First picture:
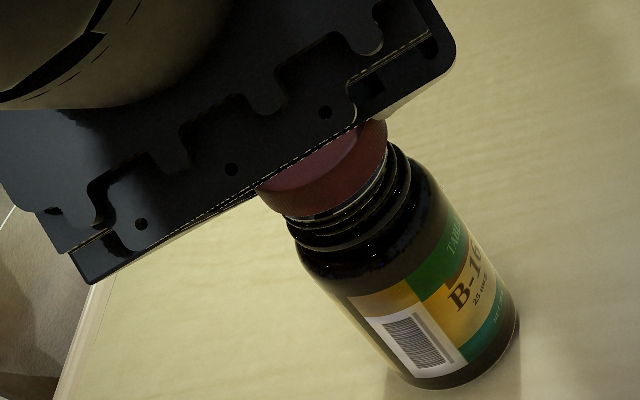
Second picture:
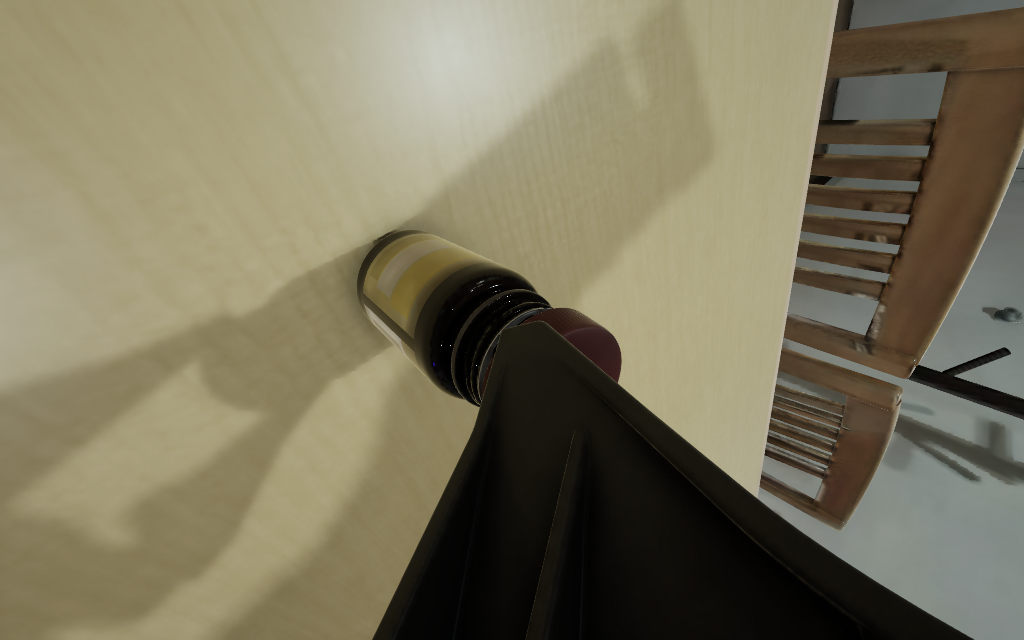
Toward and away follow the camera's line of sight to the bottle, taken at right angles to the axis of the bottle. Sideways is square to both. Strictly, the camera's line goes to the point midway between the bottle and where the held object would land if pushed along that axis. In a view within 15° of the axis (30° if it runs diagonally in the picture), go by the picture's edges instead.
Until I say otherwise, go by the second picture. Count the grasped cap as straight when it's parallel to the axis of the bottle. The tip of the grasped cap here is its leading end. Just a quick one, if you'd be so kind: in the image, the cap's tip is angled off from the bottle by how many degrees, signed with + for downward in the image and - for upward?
-4°
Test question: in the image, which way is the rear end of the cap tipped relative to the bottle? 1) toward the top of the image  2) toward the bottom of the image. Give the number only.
2
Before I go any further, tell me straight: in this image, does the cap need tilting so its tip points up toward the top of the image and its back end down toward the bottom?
No
